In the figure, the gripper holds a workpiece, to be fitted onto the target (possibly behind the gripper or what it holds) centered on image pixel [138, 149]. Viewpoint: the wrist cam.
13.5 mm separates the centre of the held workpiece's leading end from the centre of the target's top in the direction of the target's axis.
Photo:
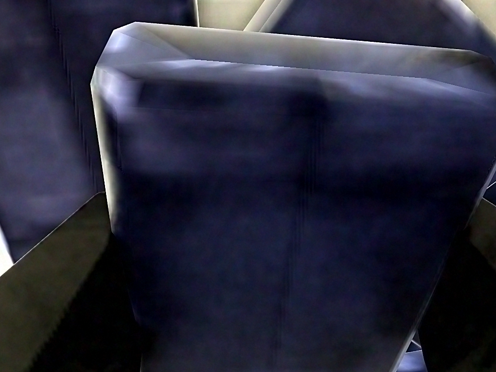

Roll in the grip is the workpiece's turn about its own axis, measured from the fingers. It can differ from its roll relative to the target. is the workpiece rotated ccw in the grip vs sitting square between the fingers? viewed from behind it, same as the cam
no
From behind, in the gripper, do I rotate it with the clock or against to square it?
against
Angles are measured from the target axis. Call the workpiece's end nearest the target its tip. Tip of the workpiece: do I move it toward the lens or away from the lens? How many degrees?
Away from the lens, 5°
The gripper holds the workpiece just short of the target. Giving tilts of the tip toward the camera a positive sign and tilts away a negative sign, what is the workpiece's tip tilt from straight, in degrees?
+5°
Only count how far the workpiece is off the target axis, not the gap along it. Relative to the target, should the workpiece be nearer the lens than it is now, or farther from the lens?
Nearer
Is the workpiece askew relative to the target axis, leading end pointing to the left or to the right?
right
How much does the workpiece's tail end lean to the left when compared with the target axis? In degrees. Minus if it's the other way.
+6
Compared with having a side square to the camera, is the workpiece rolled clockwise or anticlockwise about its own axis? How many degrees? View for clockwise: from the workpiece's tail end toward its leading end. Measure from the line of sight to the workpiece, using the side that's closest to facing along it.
8° clockwise
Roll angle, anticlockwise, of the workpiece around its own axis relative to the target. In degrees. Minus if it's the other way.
-6
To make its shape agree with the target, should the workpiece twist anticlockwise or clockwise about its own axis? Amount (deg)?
6° anticlockwise
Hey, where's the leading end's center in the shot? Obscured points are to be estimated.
(279, 221)
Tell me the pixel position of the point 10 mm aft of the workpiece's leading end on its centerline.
(281, 283)
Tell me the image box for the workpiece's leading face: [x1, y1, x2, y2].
[122, 15, 487, 340]
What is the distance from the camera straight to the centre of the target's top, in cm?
7.3 cm
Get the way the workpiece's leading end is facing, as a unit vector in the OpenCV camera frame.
[0.00, -0.69, 0.73]
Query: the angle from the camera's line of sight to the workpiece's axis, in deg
42
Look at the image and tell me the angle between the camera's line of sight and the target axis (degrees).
30
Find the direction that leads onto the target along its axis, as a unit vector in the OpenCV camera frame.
[-0.11, -0.62, 0.78]
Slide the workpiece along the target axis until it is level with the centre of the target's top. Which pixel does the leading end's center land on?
(265, 163)
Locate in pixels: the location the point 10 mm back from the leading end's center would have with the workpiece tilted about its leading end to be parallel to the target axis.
(292, 277)
